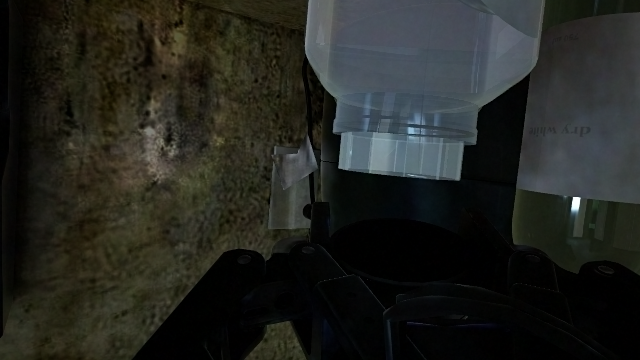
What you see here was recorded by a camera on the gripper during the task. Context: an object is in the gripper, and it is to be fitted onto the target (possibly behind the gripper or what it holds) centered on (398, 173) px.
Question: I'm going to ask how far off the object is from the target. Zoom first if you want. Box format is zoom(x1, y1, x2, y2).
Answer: zoom(280, 70, 570, 360)
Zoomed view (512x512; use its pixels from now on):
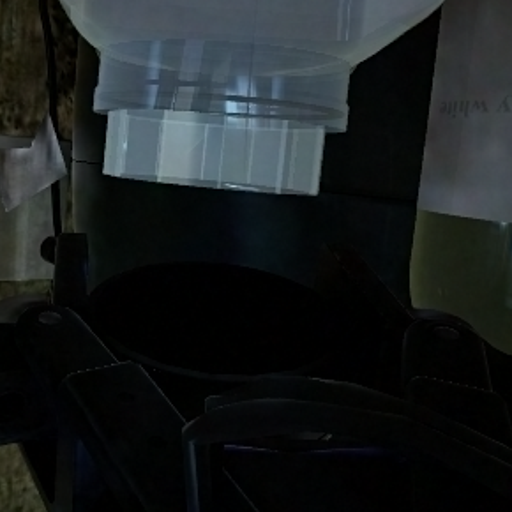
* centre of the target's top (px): (208, 183)
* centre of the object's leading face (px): (213, 310)
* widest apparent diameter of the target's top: 216 px
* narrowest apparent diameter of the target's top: 8 px
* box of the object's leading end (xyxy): [84, 260, 350, 382]
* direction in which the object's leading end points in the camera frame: [0.01, -0.95, -0.30]
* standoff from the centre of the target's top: 26.6 mm
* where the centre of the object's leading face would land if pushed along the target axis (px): (226, 187)
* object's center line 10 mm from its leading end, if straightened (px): (208, 356)
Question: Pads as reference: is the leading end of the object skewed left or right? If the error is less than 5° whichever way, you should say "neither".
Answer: neither
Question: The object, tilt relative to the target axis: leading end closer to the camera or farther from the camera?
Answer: closer
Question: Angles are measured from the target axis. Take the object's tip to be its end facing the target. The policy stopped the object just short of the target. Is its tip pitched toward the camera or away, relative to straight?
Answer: Its tip is pitched toward the camera.
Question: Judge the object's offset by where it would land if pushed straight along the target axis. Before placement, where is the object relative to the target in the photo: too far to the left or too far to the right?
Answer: It's too far to the right.
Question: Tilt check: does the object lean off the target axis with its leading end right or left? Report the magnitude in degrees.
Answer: 2° left
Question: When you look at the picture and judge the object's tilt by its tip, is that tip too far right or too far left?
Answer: The tip is too far left.
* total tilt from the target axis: 14°
